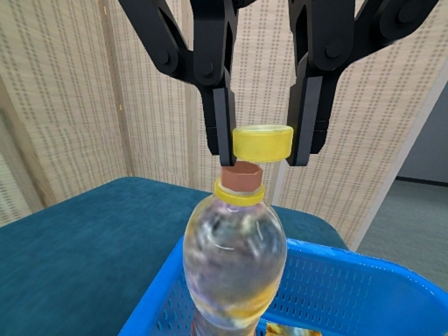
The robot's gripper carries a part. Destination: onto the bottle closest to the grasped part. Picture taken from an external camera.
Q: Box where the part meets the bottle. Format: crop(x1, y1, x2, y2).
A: crop(200, 100, 330, 230)
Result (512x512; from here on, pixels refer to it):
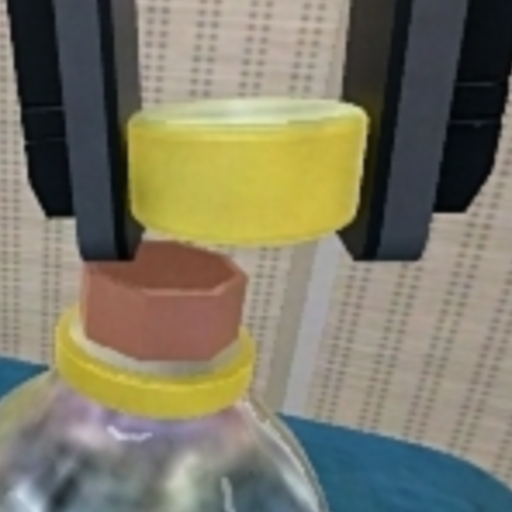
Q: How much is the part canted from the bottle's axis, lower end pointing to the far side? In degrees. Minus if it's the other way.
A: 3
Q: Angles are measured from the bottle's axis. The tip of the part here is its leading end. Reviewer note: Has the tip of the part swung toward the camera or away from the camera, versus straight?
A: The tip has swung 3° away from the camera.
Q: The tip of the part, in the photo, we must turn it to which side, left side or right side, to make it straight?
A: left
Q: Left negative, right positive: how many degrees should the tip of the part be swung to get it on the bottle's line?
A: -6°
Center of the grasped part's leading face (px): (237, 212)
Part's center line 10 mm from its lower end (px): (240, 138)
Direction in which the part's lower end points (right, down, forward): [0.06, 0.92, 0.38]
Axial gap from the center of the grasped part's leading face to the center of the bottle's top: 0.0088 m
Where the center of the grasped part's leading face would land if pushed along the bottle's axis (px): (228, 272)
